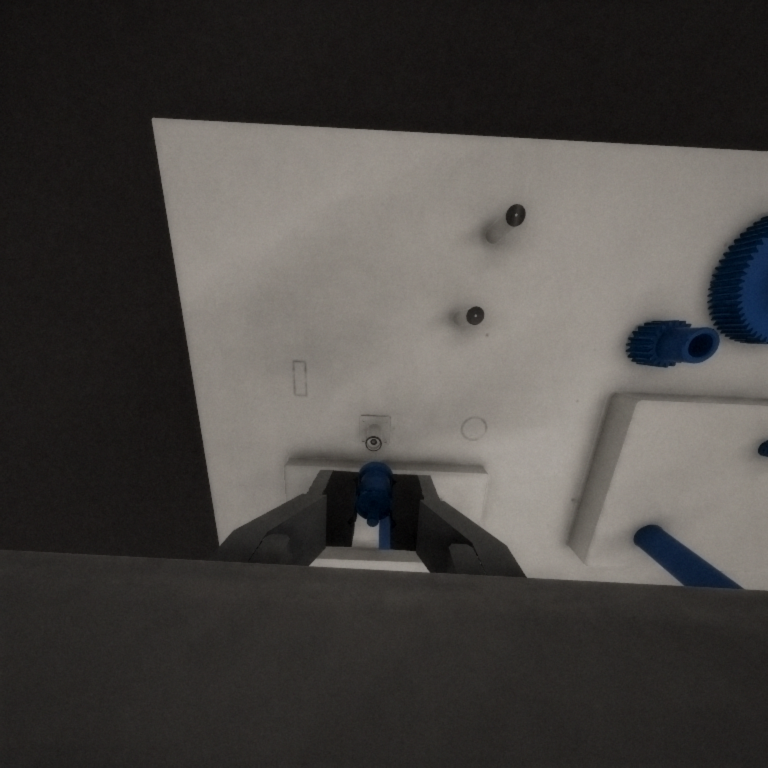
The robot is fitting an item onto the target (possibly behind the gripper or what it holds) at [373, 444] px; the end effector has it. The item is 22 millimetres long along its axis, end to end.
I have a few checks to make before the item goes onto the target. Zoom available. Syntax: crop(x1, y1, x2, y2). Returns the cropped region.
crop(300, 390, 440, 530)
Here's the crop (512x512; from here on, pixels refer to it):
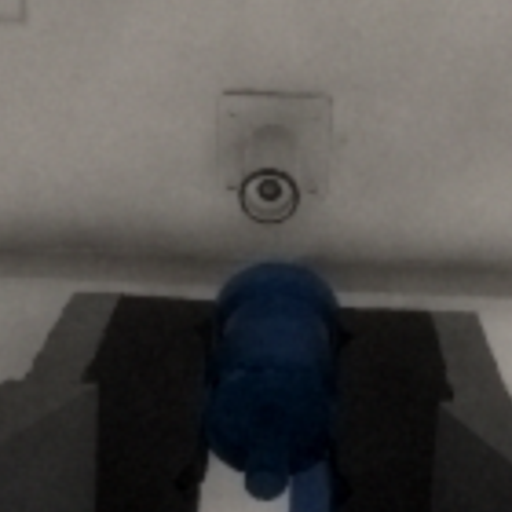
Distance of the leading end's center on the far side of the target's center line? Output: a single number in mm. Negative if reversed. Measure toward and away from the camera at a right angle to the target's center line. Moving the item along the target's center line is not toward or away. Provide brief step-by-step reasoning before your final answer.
Leading end at (277, 317), target at (268, 198)
Gap along the axis ≈ 22.6 mm
Pushed straight on, it lands at (283, 213)
Its miss has a component of 14.5 px away from the camera
Scale that way ≈ 6.57 px/mm
Offset = 14.5 / 6.57 = 2.2 mm
Answer: 2.2
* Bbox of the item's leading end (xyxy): [211, 259, 342, 374]
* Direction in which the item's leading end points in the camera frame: [0.01, -0.23, 0.97]
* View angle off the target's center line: 29°
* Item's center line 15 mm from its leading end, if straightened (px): (271, 420)
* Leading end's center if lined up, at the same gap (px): (259, 299)
